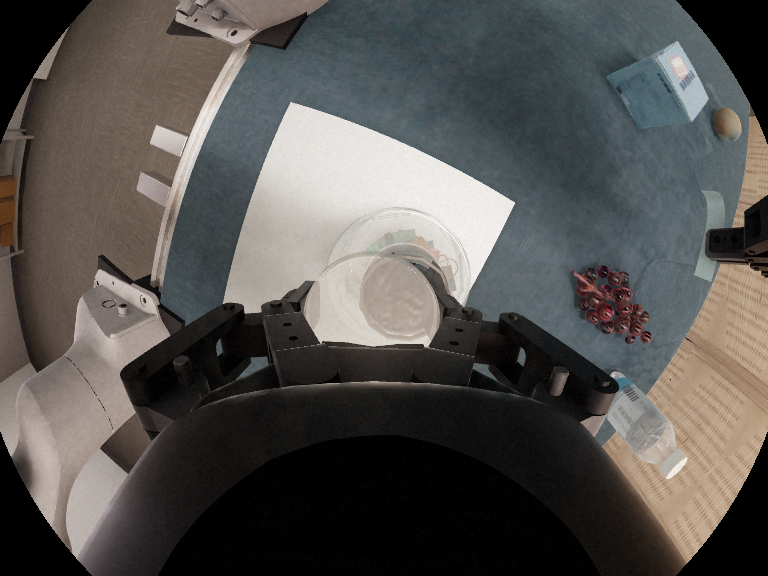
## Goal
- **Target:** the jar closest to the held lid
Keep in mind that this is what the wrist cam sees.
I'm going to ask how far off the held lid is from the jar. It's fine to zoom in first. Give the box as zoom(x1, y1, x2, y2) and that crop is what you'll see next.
zoom(280, 190, 560, 470)
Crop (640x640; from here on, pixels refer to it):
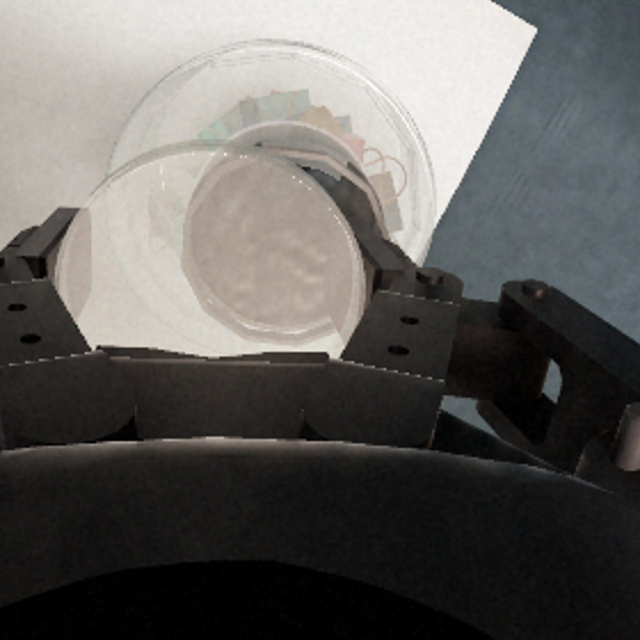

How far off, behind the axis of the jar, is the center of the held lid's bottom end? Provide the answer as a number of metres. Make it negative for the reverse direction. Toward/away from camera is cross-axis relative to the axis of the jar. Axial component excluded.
-0.0034

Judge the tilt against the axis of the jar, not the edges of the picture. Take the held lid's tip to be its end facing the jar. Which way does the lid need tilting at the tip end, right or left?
Right

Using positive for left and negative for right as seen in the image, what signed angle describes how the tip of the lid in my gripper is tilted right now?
5.4°
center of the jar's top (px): (285,253)
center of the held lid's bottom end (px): (209,288)
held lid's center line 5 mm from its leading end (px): (209,298)
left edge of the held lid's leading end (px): (61,277)
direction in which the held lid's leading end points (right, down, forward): [-0.04, -0.29, 0.96]
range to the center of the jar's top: 15.9 cm
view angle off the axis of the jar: 19.9°
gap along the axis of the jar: 0.0336 m
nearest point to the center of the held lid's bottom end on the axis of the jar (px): (287,311)
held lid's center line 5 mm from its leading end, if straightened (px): (207,298)
